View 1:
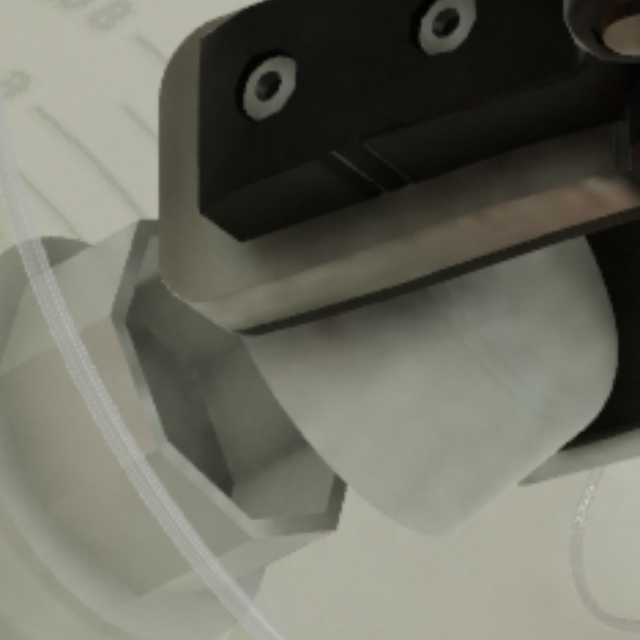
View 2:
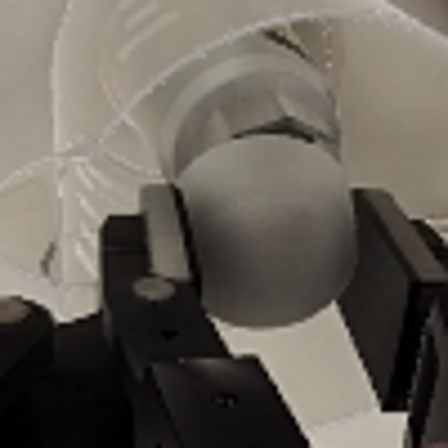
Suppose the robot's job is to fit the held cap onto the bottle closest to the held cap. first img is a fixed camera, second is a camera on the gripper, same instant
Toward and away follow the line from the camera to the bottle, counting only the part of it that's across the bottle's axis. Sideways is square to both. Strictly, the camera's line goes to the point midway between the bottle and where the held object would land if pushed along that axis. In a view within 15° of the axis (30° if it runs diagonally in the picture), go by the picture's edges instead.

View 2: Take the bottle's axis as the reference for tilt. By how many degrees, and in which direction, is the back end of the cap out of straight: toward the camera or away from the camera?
5°, away from the camera
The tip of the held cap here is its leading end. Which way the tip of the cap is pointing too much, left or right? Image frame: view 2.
It points too much to the right.
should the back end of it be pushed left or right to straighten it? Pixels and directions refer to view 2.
right
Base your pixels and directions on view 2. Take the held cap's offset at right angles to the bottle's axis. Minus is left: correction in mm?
4.8 mm
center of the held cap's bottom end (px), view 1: (341, 339)
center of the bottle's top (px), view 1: (238, 375)
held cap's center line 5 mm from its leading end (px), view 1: (396, 304)
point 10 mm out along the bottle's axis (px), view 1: (342, 320)
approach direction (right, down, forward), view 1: [-0.75, 0.40, 0.52]
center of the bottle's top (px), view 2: (276, 184)
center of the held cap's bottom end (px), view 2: (259, 212)
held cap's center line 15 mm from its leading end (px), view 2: (271, 273)
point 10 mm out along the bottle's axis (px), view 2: (293, 214)
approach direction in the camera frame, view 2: [-0.09, -0.52, 0.85]
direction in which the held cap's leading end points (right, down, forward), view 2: [0.03, -0.65, 0.76]
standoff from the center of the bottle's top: 6.2 mm
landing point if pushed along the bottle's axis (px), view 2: (250, 194)
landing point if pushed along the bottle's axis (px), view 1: (279, 373)
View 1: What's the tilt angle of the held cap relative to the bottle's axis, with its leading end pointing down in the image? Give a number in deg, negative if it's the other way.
4
